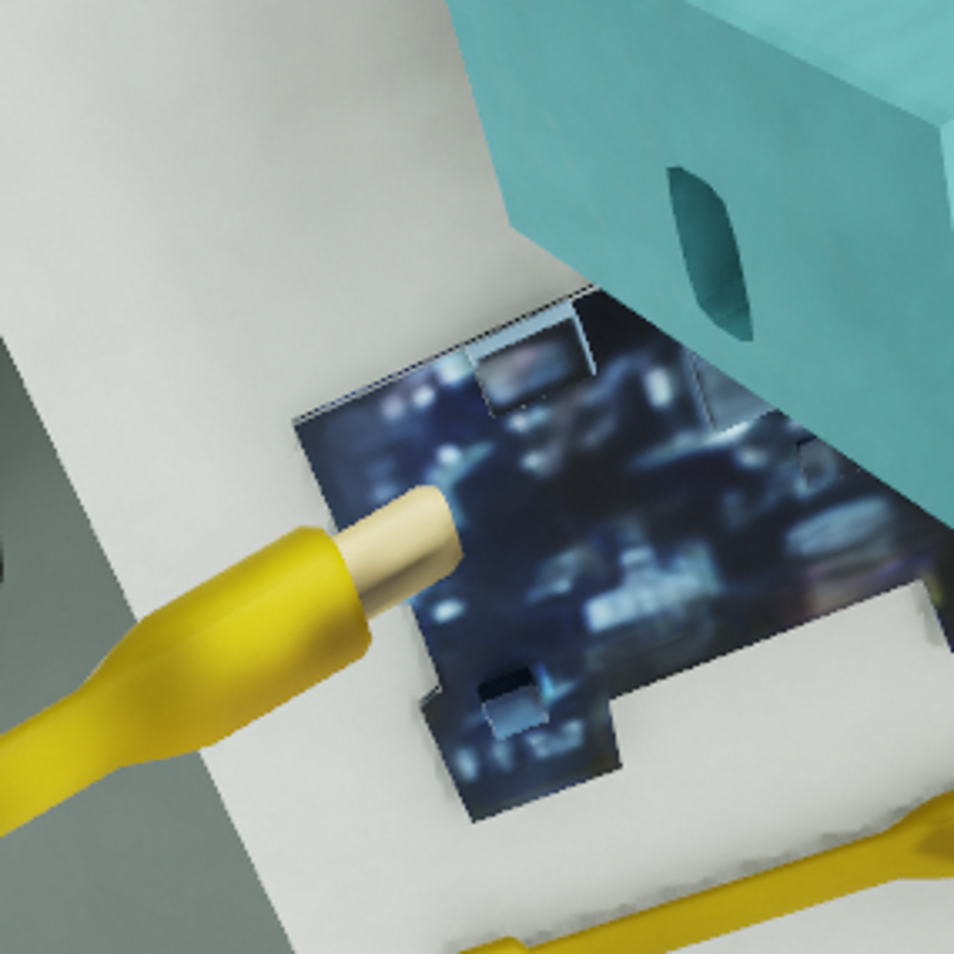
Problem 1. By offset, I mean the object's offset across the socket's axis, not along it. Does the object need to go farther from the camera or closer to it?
Farther from the camera, by 5 mm.
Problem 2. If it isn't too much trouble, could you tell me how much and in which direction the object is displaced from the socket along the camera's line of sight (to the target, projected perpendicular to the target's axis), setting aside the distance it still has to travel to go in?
5 mm toward the camera
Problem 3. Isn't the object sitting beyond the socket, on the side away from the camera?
No
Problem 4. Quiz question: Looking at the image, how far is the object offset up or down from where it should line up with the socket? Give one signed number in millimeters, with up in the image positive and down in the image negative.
-5 mm
